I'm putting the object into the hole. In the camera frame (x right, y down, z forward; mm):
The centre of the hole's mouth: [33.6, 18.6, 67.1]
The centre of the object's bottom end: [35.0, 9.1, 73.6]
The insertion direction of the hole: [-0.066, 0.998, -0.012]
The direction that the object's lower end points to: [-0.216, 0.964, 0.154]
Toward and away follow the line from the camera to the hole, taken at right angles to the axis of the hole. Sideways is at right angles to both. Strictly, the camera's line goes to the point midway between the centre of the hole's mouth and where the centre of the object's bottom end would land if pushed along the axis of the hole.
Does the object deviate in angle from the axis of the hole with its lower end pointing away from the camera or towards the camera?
away
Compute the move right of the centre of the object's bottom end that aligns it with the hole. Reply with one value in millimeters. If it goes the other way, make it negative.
2.1
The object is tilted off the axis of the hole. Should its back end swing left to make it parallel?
yes
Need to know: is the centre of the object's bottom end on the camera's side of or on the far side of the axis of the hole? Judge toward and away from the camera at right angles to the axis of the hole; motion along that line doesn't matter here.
far side
